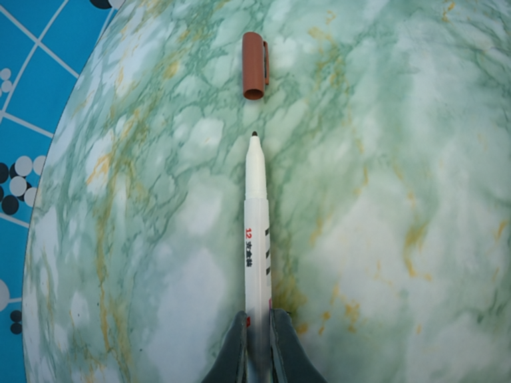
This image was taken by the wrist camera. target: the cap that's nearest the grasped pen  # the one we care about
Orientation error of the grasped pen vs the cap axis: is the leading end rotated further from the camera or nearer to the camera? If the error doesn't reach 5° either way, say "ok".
ok

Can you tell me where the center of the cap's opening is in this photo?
(253, 94)

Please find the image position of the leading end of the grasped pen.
(254, 131)

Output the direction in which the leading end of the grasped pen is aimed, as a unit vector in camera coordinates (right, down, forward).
[-0.02, -0.96, 0.27]

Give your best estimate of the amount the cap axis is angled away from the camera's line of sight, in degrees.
55.3°

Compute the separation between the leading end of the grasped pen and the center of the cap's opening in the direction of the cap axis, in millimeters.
20.8 mm

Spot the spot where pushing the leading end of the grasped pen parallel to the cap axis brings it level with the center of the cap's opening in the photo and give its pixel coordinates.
(253, 94)
